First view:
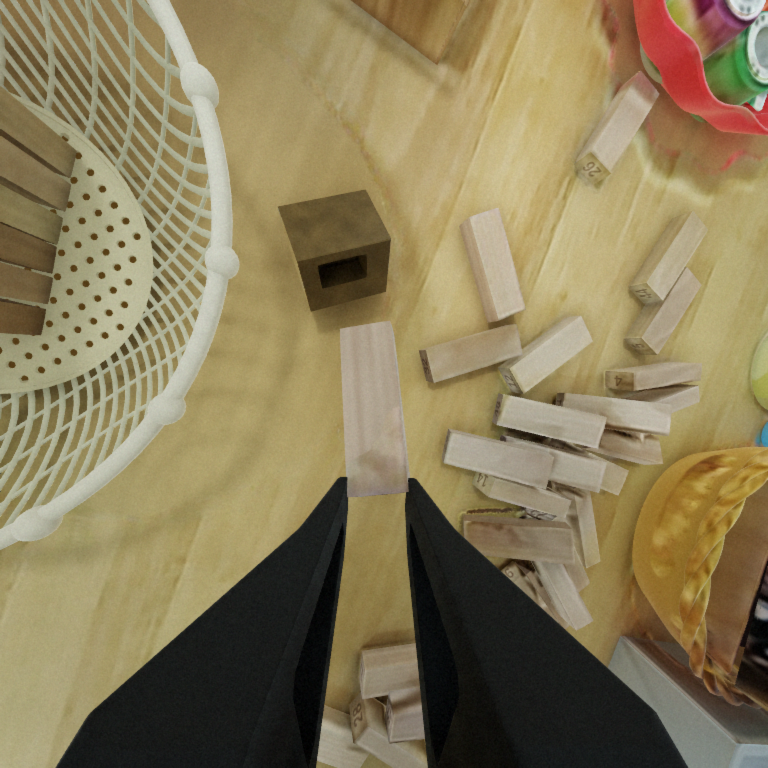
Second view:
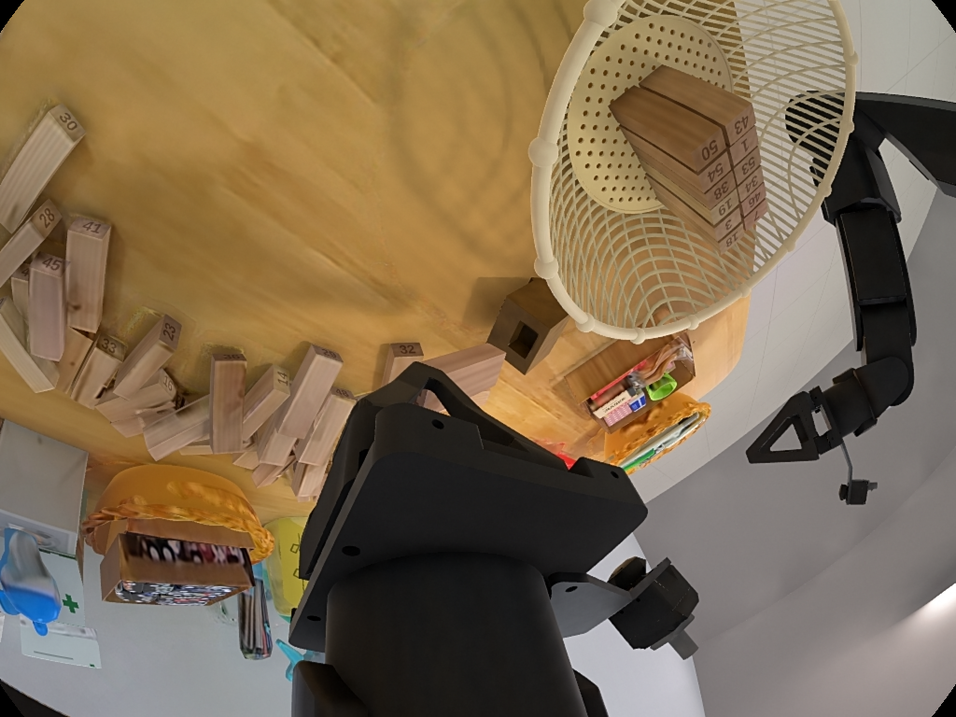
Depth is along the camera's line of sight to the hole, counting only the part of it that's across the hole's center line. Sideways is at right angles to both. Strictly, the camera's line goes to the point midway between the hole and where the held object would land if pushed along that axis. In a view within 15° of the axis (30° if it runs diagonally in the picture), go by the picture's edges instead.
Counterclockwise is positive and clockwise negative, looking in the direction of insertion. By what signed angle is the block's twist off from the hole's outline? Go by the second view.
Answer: +13°

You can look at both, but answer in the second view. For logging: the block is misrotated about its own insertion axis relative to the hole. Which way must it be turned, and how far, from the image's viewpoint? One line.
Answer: clockwise 13 degrees

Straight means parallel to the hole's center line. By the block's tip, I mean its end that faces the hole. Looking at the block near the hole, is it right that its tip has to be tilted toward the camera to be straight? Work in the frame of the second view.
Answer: Yes

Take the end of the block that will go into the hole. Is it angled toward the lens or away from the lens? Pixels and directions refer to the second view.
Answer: Away from the lens

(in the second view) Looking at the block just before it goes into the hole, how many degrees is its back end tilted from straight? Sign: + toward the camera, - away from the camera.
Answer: +13°

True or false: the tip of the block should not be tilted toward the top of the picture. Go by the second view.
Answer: False

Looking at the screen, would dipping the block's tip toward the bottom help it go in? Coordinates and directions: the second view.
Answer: No

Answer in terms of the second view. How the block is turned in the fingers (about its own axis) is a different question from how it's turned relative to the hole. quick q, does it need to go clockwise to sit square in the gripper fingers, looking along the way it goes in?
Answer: yes
